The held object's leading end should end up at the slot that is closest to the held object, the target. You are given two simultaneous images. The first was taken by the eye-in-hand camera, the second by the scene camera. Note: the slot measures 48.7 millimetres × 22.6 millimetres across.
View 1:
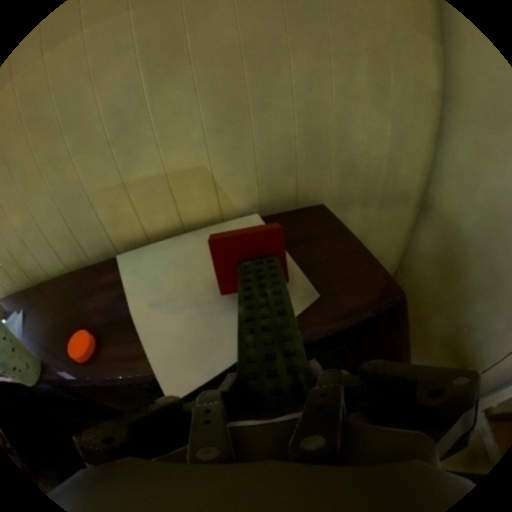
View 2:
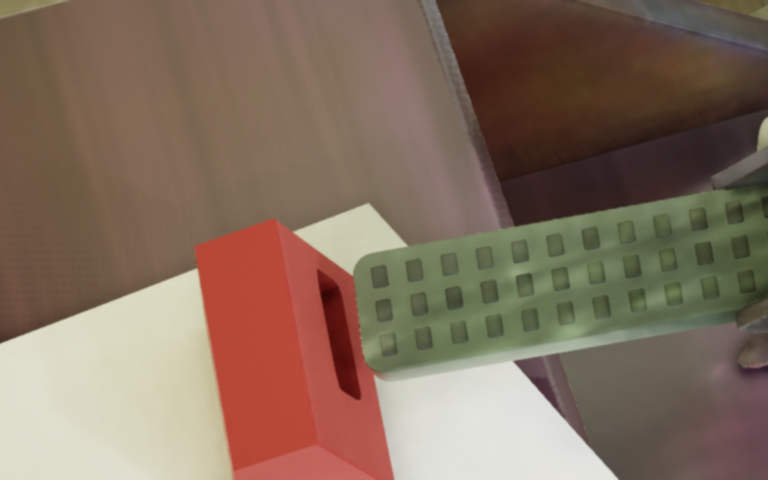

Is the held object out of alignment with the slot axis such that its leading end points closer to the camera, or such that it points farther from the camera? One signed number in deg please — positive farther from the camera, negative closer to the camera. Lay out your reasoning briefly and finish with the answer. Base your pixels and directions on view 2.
If it were straight, the held object would be seen about 72° from end-on
It's seen about 81° from end-on
Its back end leans 81 - 72 = 9° farther from the camera, so its leading end points closer to the camera
Answer: -9
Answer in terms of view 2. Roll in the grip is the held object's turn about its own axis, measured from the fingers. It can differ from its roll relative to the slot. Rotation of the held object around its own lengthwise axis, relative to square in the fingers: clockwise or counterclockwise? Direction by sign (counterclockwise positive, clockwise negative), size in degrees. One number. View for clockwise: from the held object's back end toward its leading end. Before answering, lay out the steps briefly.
Across its leading end, its midline runs from x=355, y=271 to x=368, y=372
Square in the fingers, that would run from x=355, y=270 to x=368, y=372
So it's rolled about 1° clockwise
Answer: -1
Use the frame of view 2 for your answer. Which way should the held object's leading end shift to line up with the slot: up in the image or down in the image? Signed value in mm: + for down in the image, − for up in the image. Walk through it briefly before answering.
Leading end at x=361, y=321, slot at x=339, y=335
Gap along the axis ≈ 12.0 mm
Pushed straight in, it lands at x=332, y=331
Its miss has a component of 5.8 px up in the image
Scale that way ≈ 2.72 px/mm
Offset = 5.8 / 2.72 = 2.1 mm
Answer: +2.1
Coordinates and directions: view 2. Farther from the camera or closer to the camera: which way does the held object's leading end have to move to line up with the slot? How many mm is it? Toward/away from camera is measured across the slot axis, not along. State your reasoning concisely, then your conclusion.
View 2: leading end at x=361, y=321, slot at x=339, y=335
View 1: leading end at x=259, y=265, slot at x=259, y=266
Let g be the gap along the axis, d the offset away from view 2's camera, and s the offset downward in view 2
s ≈ -2.1 mm
In view 2 it looks 9.5 mm out along the axis: 0.95 g + 0.32 d = 9.5
In view 1 it looks -1.4 mm out along the axis: 0.38 g + 0.9 d + 0.23 s = -1.4
Solving: g = 12.1 mm, d = -6.1 mm
Answer: farther, 6.1 mm
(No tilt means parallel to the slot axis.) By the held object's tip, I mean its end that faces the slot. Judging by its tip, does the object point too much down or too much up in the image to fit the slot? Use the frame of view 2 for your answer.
up
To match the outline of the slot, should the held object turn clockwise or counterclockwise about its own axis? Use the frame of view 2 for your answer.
clockwise
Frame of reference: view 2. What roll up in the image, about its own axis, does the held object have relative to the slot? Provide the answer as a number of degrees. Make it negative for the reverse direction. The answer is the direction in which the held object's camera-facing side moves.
-3
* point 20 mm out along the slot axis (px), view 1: x=261, y=272
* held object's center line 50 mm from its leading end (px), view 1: x=263, y=293
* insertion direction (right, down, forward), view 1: [-0.10, -0.31, 0.94]
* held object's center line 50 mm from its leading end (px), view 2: x=495, y=298
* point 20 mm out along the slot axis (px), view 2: x=388, y=318
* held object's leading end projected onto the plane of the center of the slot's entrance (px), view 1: x=258, y=261
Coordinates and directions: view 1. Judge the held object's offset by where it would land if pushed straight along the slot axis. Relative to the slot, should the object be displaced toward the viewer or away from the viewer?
Away from the viewer
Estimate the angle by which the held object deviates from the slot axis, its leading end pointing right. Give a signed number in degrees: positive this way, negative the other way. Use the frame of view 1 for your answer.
+6
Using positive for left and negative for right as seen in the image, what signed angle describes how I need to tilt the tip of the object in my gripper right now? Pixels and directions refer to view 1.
6°
